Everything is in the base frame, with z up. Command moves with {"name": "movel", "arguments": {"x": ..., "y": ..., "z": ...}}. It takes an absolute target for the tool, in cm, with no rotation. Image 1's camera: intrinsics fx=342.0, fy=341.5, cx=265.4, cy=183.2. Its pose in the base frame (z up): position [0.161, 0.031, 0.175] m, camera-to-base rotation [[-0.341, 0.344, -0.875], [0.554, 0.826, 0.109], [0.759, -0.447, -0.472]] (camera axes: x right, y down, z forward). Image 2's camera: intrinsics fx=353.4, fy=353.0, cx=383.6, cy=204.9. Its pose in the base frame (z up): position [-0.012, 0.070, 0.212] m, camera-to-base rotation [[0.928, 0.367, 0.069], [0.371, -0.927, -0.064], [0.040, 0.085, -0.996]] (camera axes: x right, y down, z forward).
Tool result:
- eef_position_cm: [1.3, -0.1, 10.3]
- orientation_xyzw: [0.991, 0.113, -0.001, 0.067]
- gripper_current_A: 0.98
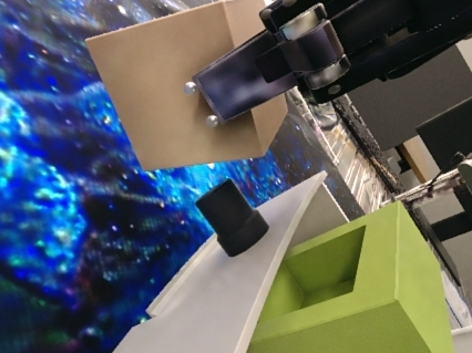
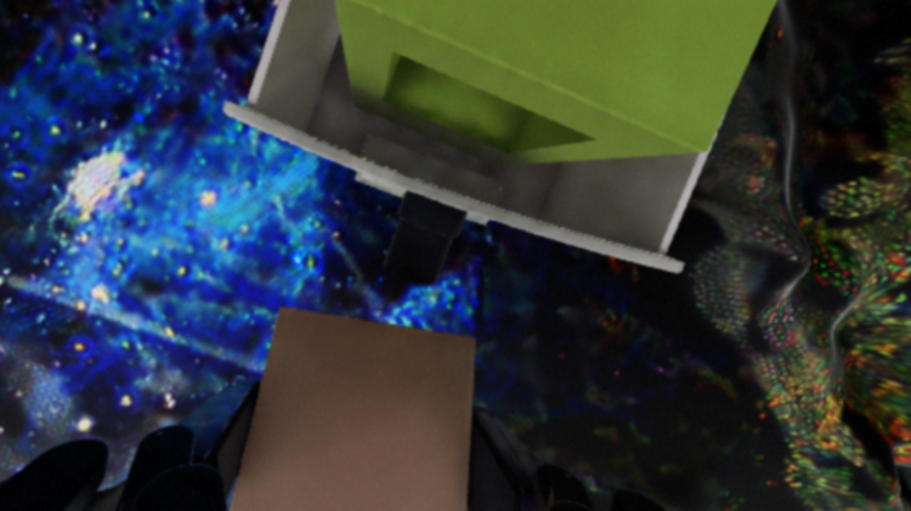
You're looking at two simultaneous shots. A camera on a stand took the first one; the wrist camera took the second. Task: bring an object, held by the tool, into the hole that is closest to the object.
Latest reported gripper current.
0.98 A
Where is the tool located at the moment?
[1.3, -0.1, 10.3]
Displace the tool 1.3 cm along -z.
{"name": "movel", "arguments": {"x": 1.3, "y": -0.1, "z": 9.0}}
